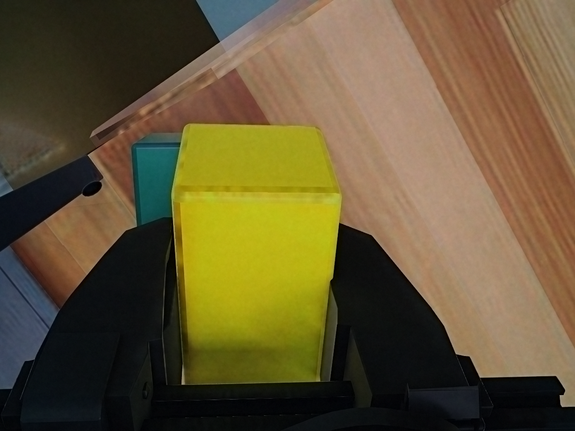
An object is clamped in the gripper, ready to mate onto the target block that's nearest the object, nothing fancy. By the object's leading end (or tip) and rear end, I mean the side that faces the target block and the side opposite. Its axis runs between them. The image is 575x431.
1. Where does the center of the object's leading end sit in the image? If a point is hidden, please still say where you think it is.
(251, 245)
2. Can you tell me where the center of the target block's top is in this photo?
(186, 196)
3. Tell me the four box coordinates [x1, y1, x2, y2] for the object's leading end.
[183, 120, 322, 342]
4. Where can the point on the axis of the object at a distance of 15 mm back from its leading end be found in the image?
(252, 285)
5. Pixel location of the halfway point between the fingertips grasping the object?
(252, 260)
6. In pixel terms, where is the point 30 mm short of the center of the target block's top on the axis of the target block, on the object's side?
(172, 223)
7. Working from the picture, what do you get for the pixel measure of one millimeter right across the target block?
3.7
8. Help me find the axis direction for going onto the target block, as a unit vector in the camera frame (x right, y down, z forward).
[-0.07, -0.24, 0.97]
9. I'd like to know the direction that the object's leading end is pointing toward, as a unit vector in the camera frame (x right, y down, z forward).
[-0.07, -0.52, 0.85]
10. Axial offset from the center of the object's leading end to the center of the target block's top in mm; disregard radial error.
Can't tell exactly from nearly end-on: probably 27 to 43 mm. A look from the side would settle it.
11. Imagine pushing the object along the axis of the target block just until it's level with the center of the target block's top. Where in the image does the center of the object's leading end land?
(250, 215)
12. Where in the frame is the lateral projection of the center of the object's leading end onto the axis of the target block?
(173, 222)
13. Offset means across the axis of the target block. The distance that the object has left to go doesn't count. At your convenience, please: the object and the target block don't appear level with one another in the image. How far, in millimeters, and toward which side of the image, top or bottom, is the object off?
Toward the bottom, 6 mm
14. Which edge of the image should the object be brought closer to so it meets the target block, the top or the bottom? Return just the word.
top
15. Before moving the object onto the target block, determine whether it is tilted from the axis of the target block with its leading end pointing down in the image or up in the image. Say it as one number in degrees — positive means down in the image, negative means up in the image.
-17
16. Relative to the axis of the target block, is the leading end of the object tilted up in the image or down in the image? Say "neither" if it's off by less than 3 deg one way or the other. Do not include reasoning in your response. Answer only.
Up
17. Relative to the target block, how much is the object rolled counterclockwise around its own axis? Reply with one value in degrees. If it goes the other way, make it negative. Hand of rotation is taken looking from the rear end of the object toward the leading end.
-1
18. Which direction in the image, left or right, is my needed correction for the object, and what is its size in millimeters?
Left, 18 mm
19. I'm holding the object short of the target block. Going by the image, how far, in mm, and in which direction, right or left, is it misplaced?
18 mm, right
